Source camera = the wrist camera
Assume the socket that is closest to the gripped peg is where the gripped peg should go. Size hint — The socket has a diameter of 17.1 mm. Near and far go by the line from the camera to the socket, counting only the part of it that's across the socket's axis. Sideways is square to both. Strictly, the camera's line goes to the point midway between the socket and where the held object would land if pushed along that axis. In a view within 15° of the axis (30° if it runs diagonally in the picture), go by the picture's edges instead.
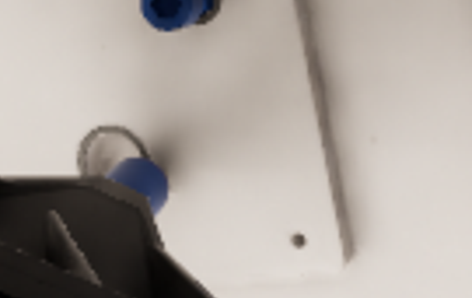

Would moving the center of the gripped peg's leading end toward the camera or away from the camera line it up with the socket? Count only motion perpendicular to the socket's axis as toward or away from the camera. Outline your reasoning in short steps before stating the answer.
Leading end at (139, 186), socket at (113, 165)
Gap along the axis ≈ 5.8 mm
Pushed straight in, it lands at (148, 181)
Its miss has a component of 24.0 px toward the camera
Scale that way ≈ 3.41 px/mm
Offset = 24.0 / 3.41 = 7.0 mm
Answer: Away

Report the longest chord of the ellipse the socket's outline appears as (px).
67 px

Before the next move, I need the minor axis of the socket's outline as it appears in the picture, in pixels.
57 px

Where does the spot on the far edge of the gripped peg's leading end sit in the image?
(114, 200)

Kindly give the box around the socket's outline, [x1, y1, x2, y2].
[84, 132, 143, 197]

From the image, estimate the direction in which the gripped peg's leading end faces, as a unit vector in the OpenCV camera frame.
[0.32, -0.21, 0.92]

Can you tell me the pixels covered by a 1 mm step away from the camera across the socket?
3.4

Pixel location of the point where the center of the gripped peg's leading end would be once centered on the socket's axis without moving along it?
(103, 170)
